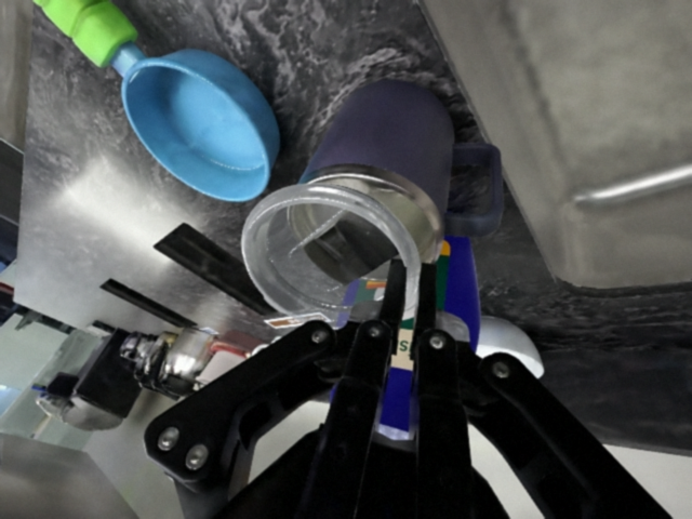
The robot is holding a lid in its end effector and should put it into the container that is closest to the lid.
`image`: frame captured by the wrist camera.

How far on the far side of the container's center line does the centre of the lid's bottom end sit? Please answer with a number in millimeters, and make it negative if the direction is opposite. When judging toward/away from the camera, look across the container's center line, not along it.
-4.3
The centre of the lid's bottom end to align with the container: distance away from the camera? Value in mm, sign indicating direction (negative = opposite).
4.3
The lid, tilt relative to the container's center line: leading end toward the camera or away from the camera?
away
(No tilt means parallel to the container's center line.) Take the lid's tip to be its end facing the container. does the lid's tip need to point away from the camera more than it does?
no
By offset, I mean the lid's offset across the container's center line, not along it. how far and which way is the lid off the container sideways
11.0 mm left
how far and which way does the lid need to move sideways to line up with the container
11.0 mm right
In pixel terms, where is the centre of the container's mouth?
(360, 238)
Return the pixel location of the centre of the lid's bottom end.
(334, 252)
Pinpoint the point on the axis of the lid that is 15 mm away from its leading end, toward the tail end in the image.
(327, 270)
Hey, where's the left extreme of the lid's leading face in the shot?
(264, 227)
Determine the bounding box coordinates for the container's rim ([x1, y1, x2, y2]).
[292, 179, 436, 280]
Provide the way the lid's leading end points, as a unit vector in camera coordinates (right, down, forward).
[0.21, -0.61, 0.76]
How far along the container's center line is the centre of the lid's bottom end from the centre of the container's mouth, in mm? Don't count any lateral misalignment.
17.5 mm
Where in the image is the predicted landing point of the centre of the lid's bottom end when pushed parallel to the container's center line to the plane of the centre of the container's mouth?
(343, 227)
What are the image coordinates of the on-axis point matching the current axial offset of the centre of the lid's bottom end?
(352, 263)
